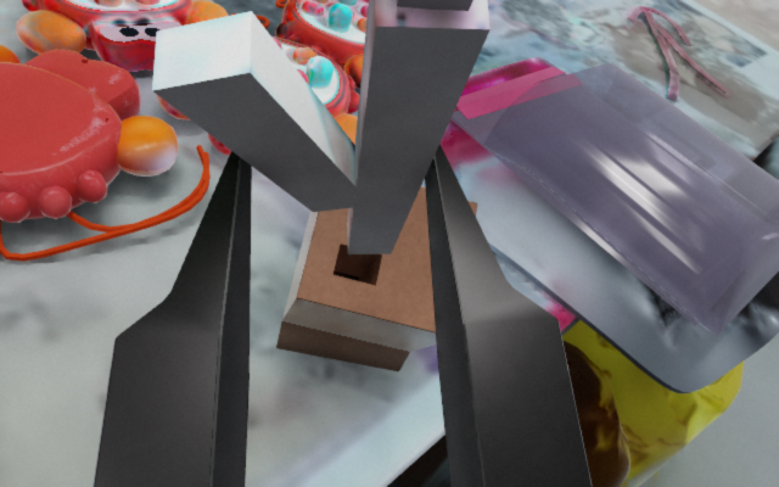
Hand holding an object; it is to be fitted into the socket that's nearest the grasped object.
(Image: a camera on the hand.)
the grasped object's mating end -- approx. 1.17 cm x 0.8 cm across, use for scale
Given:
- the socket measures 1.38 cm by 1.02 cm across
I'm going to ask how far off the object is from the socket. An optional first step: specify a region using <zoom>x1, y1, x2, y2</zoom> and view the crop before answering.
<zoom>250, 150, 460, 360</zoom>
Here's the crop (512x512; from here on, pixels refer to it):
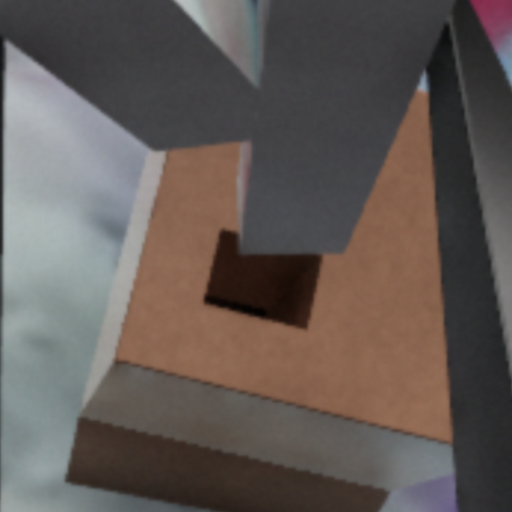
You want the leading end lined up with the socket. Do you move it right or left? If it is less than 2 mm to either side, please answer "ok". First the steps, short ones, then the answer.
Leading end at (290, 217), socket at (264, 279)
Gap along the axis ≈ 32.0 mm
Pushed straight in, it lands at (232, 286)
Its miss has a component of 31.5 px left
Scale that way ≈ 7.7 px/mm
Offset = 31.5 / 7.7 = 4.1 mm
=> right
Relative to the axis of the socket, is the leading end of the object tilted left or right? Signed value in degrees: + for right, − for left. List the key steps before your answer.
Leading end at (290, 217)
50 mm back along its center line: (351, 32)
If it were straight, that would be at (453, 25)
The difference has a component of 100.8 px left
At about 13.6 px/mm, that's 100.8 / 13.6 = 7.4 mm
Its tail end leans asin(7.4 / 50) = 9° that way, so its leading end points right
=> 9
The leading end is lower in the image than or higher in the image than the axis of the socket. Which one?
lower
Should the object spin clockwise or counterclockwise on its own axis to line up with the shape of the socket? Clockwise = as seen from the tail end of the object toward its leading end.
clockwise
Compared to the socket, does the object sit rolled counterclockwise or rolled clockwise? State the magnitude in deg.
14° counterclockwise
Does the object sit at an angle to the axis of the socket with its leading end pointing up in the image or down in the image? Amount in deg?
1° up
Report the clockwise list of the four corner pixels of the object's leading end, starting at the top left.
(237, 181), (341, 181), (343, 254), (238, 255)
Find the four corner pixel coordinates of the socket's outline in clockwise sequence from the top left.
(220, 228), (322, 256), (307, 330), (203, 303)
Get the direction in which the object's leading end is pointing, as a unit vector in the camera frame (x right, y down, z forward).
[-0.12, 0.25, 0.96]
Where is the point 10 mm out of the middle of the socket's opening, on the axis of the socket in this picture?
(281, 260)
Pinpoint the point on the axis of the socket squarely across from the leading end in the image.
(328, 209)
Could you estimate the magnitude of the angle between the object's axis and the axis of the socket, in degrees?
9
